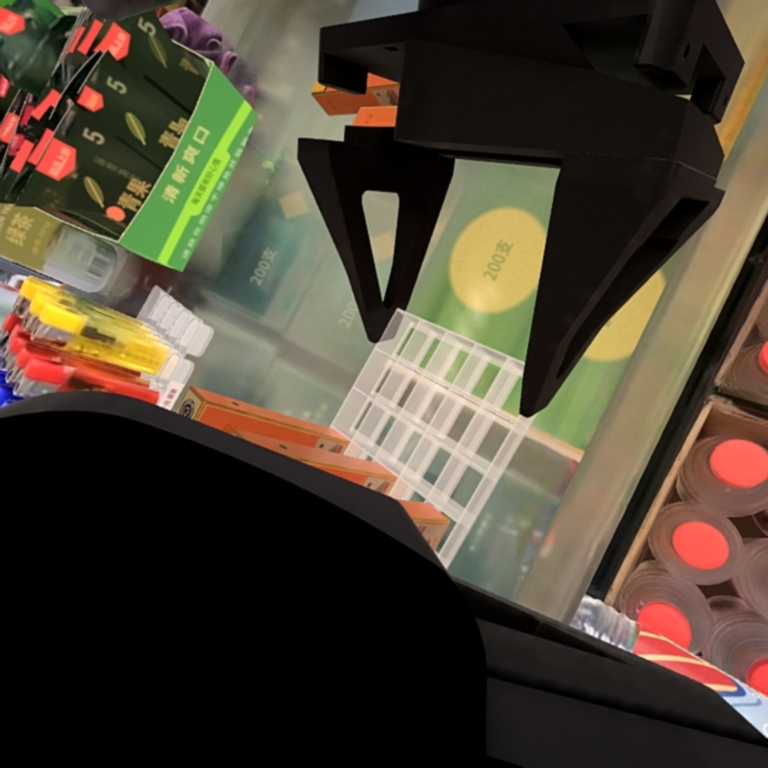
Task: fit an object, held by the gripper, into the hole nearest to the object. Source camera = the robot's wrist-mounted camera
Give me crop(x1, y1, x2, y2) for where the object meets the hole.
crop(370, 450, 520, 600)
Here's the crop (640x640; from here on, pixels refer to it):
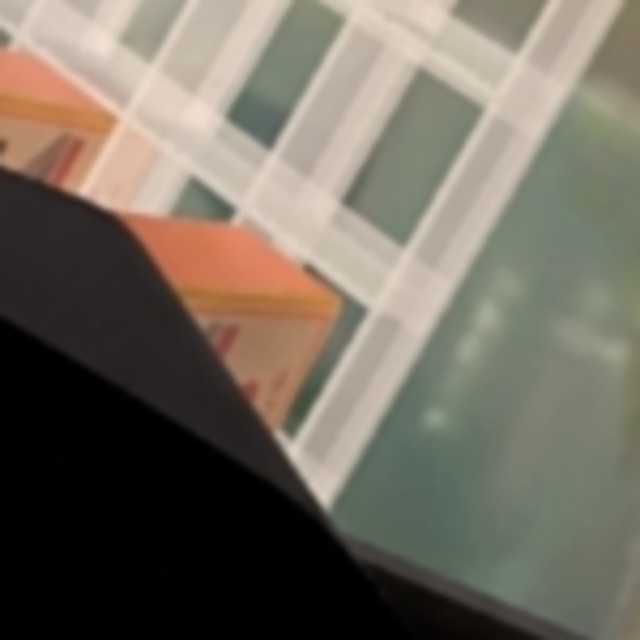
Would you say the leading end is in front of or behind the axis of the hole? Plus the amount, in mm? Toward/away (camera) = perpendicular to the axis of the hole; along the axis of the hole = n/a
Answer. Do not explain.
0.3 mm in front
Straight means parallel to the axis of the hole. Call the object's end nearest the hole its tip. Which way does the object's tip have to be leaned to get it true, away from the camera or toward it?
Away
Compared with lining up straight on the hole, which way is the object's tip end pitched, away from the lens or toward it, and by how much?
Toward the lens, 5.9°
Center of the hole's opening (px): (248, 358)
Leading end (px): (246, 355)
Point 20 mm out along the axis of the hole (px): (126, 360)
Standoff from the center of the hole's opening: 1.0 mm
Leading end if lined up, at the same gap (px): (242, 359)
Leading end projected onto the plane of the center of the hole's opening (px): (251, 355)
